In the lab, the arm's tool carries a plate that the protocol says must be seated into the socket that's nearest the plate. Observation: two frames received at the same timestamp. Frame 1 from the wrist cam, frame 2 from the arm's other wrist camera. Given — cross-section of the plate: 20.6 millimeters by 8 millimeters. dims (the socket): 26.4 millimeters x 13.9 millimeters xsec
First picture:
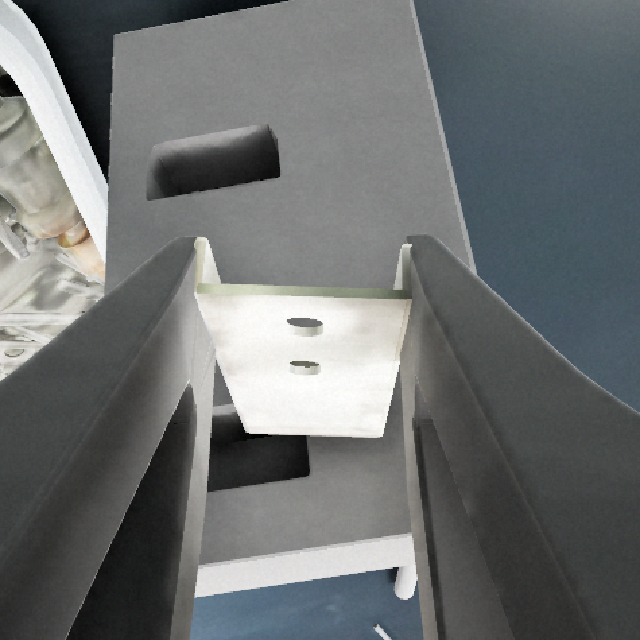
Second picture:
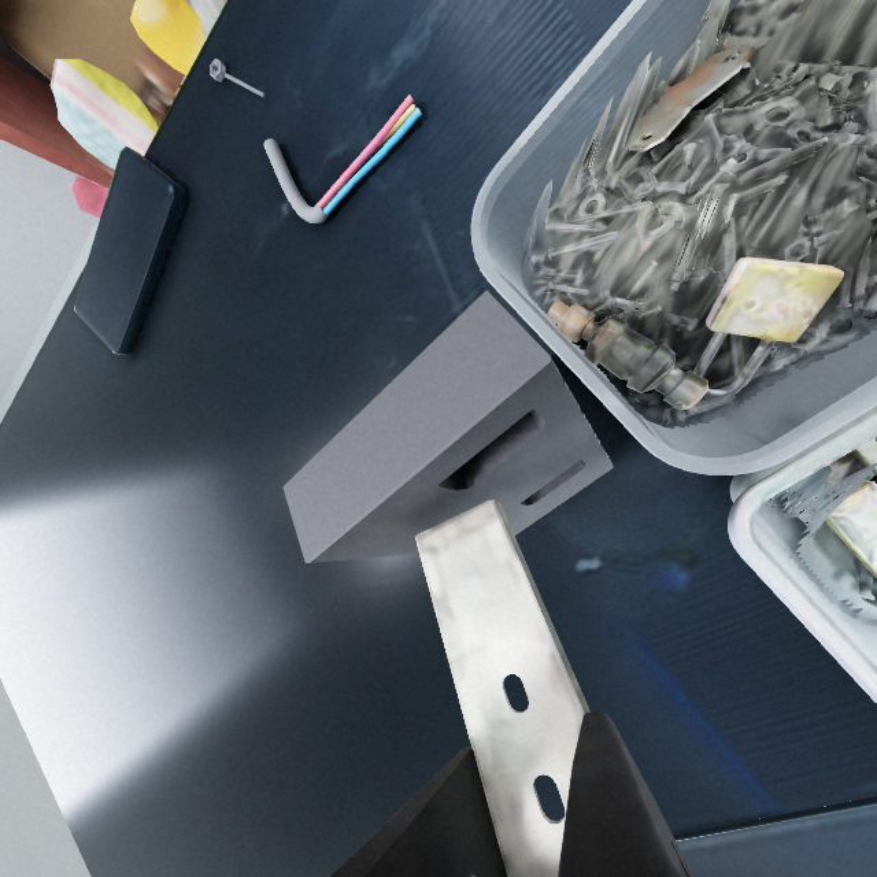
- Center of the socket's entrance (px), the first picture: (224, 446)
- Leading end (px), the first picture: (314, 410)
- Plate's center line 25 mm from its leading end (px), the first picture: (311, 358)
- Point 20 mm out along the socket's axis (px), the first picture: (187, 401)
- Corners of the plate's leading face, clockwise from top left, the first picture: (249, 382), (383, 387), (382, 437), (245, 433)
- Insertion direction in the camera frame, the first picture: [0.14, 0.51, 0.85]
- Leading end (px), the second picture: (459, 520)
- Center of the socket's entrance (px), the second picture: (494, 455)
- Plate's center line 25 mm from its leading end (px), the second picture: (500, 638)
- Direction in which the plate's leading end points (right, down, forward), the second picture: [-0.29, -0.80, 0.53]
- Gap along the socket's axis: 6.8 mm
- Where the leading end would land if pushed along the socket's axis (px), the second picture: (445, 496)
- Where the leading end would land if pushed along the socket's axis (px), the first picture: (322, 425)
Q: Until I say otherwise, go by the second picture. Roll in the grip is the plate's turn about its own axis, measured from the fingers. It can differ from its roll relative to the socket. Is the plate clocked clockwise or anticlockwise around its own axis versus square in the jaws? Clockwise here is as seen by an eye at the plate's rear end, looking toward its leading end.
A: Clockwise
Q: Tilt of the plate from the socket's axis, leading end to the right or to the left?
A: Right
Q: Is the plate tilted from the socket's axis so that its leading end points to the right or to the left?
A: Right
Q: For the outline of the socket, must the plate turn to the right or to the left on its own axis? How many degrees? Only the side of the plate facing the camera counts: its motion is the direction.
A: 9° left
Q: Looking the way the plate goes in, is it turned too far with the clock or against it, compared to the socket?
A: With it
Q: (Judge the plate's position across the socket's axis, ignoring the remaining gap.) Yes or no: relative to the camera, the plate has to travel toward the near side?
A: Yes
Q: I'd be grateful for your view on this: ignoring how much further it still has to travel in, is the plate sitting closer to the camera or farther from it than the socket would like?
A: farther
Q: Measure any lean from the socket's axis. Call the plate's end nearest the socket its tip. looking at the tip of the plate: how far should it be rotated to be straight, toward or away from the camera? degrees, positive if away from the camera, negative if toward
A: -4°
